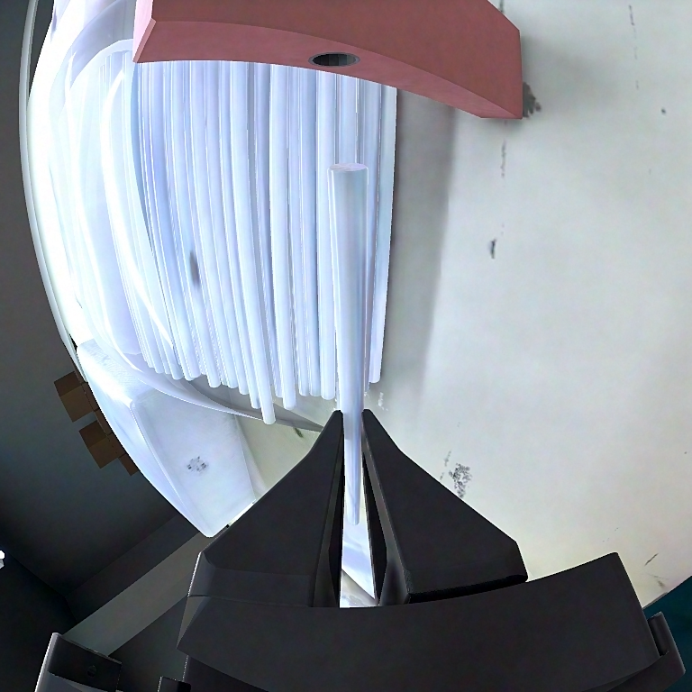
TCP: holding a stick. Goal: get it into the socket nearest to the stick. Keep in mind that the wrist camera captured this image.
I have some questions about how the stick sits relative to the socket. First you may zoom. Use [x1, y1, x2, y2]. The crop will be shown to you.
[150, 10, 520, 380]
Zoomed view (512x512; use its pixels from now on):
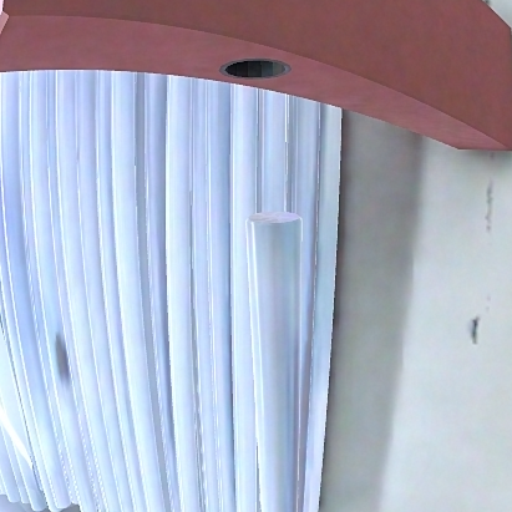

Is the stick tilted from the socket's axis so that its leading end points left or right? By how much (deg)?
1° left

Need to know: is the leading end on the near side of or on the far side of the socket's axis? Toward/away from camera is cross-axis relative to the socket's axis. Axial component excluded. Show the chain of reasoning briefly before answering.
Leading end at [273, 216], socket at [255, 69]
Gap along the axis ≈ 24.7 mm
Pushed straight in, it lands at [271, 53]
Its miss has a component of 15.7 px to the near side
Scale that way ≈ 2.12 px/mm
Offset = 15.7 / 2.12 = 7.4 mm
Final answer: near side

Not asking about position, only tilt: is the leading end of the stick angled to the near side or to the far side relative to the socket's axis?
near side
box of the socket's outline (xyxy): [225, 60, 285, 77]
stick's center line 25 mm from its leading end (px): [277, 366]
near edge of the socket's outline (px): [254, 60]
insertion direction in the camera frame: [-0.02, -0.87, -0.49]
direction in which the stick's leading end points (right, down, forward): [-0.02, -0.72, -0.70]
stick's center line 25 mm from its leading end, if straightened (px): [276, 384]
